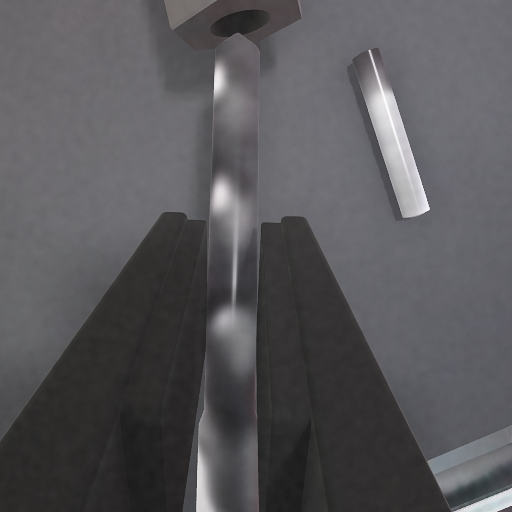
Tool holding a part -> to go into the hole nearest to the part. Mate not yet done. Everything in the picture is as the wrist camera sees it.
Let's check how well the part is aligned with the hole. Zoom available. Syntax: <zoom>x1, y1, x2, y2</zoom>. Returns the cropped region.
<zoom>120, 0, 390, 270</zoom>
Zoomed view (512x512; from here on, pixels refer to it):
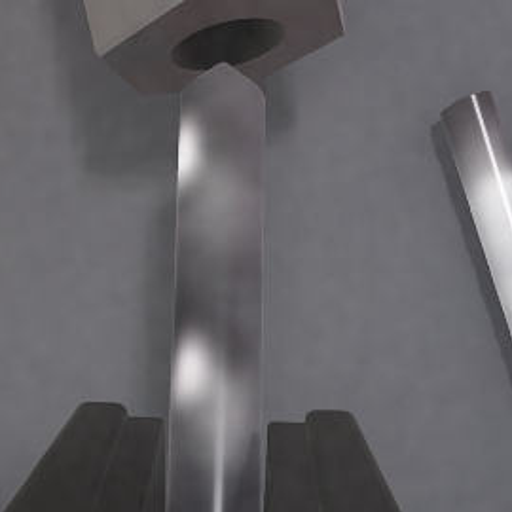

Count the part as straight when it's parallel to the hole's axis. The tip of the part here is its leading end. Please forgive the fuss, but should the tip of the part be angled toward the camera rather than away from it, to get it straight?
Yes

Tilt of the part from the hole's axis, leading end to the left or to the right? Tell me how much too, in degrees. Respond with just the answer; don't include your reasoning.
right, 12 degrees

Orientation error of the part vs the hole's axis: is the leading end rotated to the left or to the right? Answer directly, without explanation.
right

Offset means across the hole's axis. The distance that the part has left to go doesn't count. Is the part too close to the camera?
Yes.

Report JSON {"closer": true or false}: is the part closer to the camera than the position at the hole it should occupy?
{"closer": true}
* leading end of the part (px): (223, 65)
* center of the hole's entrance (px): (227, 45)
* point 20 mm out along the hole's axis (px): (271, 249)
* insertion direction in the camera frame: [-0.22, -0.97, -0.12]
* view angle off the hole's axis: 70 degrees
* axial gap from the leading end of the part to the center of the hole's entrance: 2.8 mm
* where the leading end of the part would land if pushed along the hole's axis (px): (217, 35)
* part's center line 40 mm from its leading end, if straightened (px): (311, 474)
